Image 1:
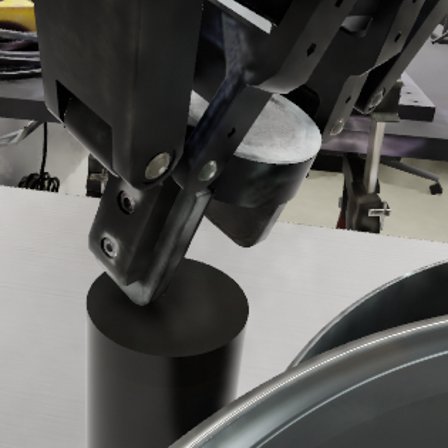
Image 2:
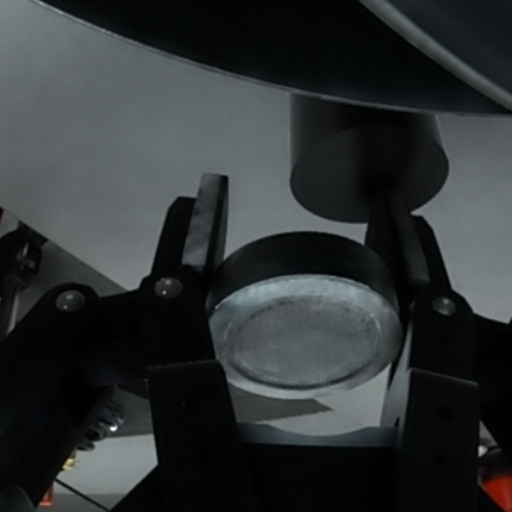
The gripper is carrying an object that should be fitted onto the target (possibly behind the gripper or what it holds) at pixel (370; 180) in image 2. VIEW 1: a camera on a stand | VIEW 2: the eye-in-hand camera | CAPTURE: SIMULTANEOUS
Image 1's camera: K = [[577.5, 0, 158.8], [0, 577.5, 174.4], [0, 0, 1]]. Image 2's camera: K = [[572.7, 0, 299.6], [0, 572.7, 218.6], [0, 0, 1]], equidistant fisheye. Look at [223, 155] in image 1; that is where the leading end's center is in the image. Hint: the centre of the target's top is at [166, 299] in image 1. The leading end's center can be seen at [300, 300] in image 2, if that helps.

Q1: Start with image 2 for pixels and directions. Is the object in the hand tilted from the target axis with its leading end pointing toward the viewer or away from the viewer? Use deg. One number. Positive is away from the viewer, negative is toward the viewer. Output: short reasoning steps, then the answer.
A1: If it were straight, the object would be seen about 64° from end-on
It's seen about 49° from end-on
Its tail end leans 64 - 49 = 15° toward the viewer, so its leading end points away from the viewer
Final answer: 15

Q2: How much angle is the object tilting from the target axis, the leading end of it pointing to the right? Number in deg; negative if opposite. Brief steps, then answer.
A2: Leading end at [300, 300]
10 mm back along its center line: [302, 336]
If it were straight, that would be at [302, 342]
The difference has a component of 1.2 px to the right
At about 4.8 px/mm, that's 1.2 / 4.8 = 0.2 mm
Its tail end leans asin(0.2 / 10) = 1° that way, so its leading end points to the left
Final answer: -1

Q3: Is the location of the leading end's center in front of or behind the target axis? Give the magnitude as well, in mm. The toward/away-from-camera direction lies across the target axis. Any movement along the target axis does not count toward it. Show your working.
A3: Image 2: leading end at [300, 300], target at [370, 180]
Image 1: leading end at [223, 155], target at [166, 299]
Let g be the gap along the axis, d the offset away from image 2's camera, and s the offset to the right in image 2
s ≈ -18.7 mm
In image 2 it looks 23.7 mm out along the axis: 0.8 g + 0.6 d + 0.05 s = 23.7
In image 1 it looks 11.6 mm across the axis (right is positive): -0.89 d - 0.46 s = 11.6
Solving: g = 33.3 mm, d = -3.4 mm
Final answer: 3.4 mm in front

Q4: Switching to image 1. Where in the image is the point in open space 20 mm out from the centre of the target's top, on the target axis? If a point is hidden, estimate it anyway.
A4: [171, 229]

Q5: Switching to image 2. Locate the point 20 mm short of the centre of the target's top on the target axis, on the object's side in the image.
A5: [379, 248]

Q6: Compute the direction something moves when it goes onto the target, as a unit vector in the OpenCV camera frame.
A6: [-0.04, -0.83, 0.56]

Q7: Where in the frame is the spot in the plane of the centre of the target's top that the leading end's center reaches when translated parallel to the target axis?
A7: [295, 179]

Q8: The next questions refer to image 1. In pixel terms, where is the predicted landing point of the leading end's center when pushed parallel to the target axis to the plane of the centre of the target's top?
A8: [211, 269]

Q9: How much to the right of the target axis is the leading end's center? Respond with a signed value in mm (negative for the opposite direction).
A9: 10.9

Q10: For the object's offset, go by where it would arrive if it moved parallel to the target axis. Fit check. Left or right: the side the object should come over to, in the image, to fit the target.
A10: Left

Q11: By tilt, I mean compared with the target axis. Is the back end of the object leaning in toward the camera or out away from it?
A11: toward
